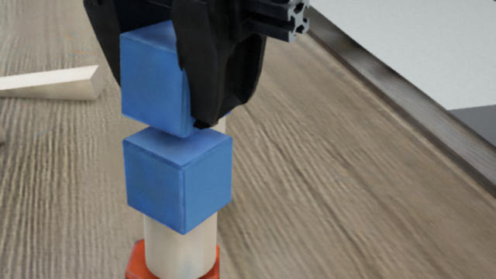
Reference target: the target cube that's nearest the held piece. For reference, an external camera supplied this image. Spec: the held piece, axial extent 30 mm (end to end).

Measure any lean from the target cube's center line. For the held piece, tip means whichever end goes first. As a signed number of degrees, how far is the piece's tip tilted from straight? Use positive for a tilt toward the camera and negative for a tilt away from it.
+2°
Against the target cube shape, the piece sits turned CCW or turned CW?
CCW
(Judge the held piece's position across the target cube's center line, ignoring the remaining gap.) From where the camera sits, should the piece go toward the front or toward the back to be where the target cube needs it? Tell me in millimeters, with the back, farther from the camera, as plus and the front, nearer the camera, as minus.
-7.9 mm
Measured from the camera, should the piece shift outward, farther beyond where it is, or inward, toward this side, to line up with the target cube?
Inward
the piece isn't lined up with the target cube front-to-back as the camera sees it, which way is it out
back, away from the camera
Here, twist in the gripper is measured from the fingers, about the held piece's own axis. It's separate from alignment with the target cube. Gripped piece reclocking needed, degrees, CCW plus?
-6°
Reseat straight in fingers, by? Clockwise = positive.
+6°
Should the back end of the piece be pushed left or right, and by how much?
Left, 3°
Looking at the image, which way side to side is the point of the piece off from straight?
Left
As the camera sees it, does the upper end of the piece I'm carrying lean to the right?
Yes
